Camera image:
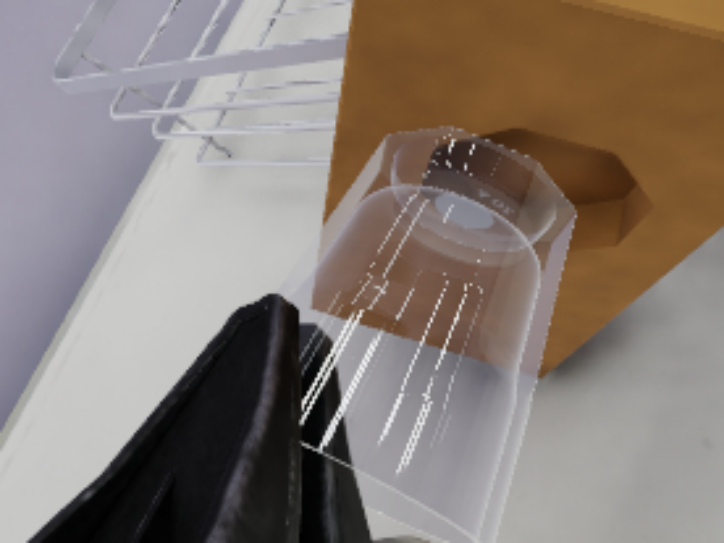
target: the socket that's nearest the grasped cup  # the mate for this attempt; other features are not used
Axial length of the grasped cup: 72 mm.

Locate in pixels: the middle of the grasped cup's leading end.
x=471, y=189
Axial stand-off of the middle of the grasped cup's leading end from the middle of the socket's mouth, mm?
5.5 mm
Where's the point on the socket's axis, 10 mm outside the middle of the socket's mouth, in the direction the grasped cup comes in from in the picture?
x=520, y=234
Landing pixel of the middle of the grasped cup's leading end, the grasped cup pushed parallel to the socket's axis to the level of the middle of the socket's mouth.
x=476, y=169
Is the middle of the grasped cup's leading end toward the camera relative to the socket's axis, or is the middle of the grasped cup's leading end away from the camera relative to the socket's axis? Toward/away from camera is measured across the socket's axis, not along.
toward
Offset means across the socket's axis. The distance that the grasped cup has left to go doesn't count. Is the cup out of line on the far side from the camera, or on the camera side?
On the camera side, 7.9 mm.
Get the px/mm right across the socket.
4.4
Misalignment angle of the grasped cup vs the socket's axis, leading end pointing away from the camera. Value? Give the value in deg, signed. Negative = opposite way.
-3
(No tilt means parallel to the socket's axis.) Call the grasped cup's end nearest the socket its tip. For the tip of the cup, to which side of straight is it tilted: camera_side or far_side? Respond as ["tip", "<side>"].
["tip", "camera_side"]
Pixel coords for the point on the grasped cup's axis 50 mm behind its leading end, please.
x=383, y=383
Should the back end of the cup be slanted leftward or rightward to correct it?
It should be slanted rightward.
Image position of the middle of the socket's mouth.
x=528, y=198
